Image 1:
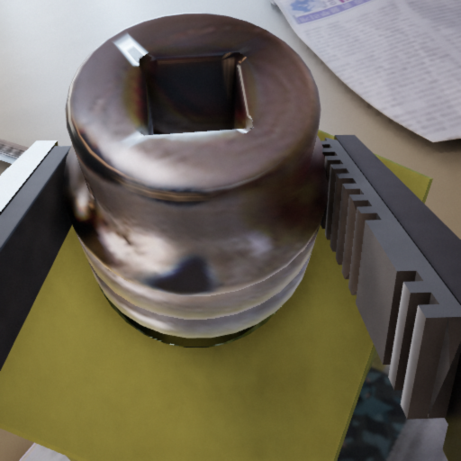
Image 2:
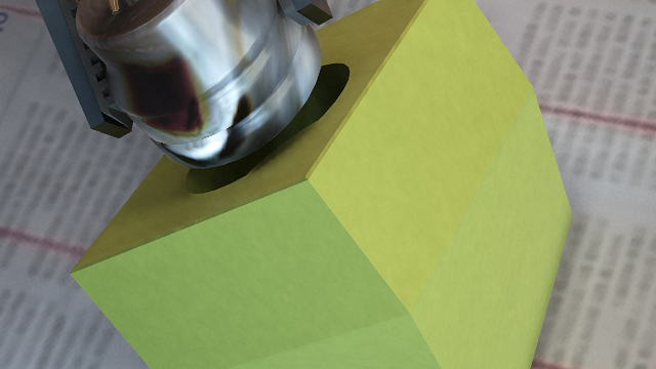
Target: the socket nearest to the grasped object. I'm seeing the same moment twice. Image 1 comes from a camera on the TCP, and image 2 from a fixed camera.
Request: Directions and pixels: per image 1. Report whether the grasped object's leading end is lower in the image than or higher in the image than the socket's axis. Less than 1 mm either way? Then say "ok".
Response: ok

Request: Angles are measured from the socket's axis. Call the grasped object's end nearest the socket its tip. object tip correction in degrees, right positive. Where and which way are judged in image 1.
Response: -3.9

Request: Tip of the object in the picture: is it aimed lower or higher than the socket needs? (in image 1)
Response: lower

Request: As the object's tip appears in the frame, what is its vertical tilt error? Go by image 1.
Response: Tip tilted down
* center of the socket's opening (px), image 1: (198, 238)
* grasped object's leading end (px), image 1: (200, 234)
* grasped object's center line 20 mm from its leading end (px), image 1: (197, 172)
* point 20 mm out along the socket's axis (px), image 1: (202, 218)
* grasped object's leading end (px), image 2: (241, 93)
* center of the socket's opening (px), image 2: (266, 127)
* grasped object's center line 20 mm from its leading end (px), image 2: (190, 34)
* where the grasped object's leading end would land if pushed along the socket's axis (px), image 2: (266, 125)
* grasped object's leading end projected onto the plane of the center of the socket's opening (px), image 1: (198, 242)
